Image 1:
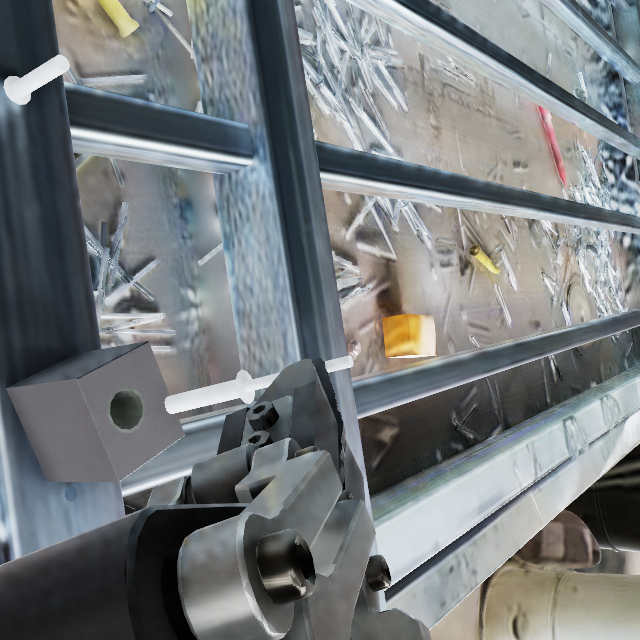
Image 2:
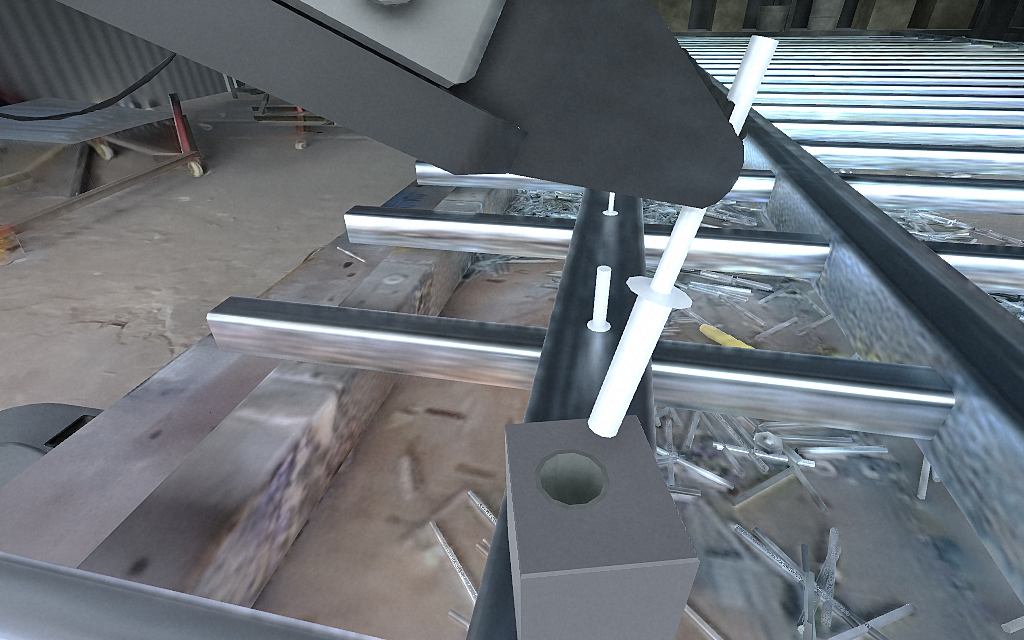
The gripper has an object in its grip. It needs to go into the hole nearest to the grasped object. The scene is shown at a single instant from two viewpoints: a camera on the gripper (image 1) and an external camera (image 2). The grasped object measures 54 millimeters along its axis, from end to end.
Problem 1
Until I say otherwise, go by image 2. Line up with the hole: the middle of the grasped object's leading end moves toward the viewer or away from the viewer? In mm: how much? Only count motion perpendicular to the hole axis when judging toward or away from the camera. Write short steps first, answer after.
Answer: Image 2: leading end at (602, 426), hole at (571, 477)
Image 1: leading end at (170, 405), hole at (126, 409)
Let g be the gap along the axis, d the offset away from image 2's camera, and s the offset to the right in image 2
s ≈ 4.2 mm
In image 2 it looks 8.2 mm out along the axis: 0.64 g + 0.77 d - 0.03 s = 8.2
In image 1 it looks -0.2 mm across the axis (down is positive): -0.99 d - 0.1 s = -0.2
Solving: g = 13.3 mm, d = -0.2 mm
Answer: Away, 0.2 mm
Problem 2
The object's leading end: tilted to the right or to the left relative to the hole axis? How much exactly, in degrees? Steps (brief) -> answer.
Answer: Leading end at (602, 426)
50 mm back along its center line: (747, 80)
If it were straight, that would be at (644, 69)
The difference has a component of 111.3 px to the right
At about 9.99 px/mm, that's 111.3 / 9.99 = 11.1 mm
Its rear end leans asin(11.1 / 50) = 13° that way, so its leading end points to the left
Answer: Left, 13°
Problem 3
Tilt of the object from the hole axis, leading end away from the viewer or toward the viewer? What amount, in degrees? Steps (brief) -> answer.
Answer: If it were straight, the object would be seen about 46° from end-on
It's seen about 53° from end-on
Its rear end leans 53 - 46 = 7° away from the viewer, so its leading end points toward the viewer
Answer: Toward, 7°
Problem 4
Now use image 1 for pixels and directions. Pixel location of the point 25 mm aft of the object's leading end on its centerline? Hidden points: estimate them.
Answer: (248, 385)
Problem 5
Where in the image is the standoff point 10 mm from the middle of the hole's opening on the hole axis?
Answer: (150, 407)
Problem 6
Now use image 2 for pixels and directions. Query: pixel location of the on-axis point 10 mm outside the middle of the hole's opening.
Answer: (574, 436)
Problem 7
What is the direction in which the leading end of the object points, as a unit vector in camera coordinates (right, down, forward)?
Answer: [-0.22, 0.85, 0.48]
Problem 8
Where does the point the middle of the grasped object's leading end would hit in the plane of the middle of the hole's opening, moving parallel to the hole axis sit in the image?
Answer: (596, 482)
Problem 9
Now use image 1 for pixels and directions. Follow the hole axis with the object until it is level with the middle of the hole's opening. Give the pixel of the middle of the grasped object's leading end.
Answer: (138, 407)
